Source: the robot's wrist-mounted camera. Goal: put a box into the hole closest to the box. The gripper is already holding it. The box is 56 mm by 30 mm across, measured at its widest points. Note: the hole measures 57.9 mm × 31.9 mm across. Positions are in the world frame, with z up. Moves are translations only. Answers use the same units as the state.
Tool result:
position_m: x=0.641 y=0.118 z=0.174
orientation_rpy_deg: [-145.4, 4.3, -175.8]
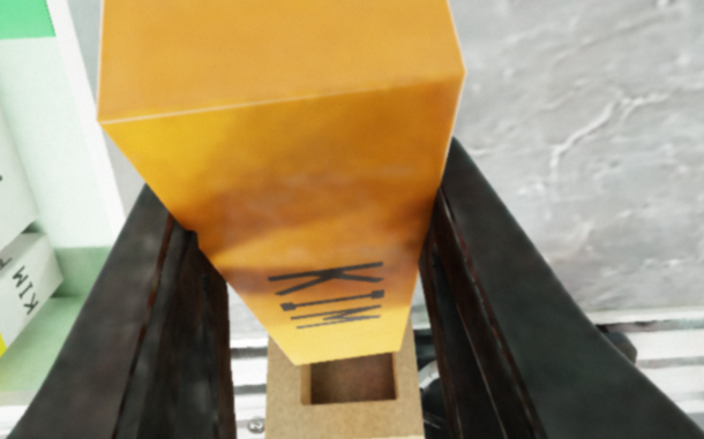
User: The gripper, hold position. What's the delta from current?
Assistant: x=0.000 y=0.000 z=0.000
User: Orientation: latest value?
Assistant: [-145.4, 4.3, -175.8]
